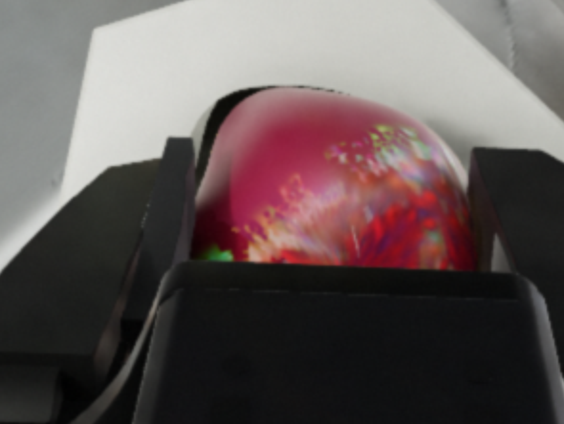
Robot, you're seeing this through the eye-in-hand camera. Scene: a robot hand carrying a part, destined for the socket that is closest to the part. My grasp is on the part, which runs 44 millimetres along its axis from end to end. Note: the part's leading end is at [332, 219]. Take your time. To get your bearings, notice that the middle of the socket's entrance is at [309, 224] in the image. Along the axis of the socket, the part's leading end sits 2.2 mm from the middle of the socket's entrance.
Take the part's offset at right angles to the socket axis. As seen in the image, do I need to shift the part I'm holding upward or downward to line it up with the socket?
downward

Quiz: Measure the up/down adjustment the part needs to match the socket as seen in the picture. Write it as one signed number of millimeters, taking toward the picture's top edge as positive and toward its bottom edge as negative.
-1 mm

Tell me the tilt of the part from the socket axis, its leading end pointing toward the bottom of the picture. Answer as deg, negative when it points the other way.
1.4

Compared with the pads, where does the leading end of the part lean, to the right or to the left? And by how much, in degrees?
right, 0.3°

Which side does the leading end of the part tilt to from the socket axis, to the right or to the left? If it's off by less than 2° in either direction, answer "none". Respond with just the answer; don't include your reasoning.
none
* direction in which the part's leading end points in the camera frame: [-0.04, -0.11, 0.99]
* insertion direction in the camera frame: [-0.03, -0.13, 0.99]
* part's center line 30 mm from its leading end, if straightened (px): [329, 267]
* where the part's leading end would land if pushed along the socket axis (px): [332, 217]
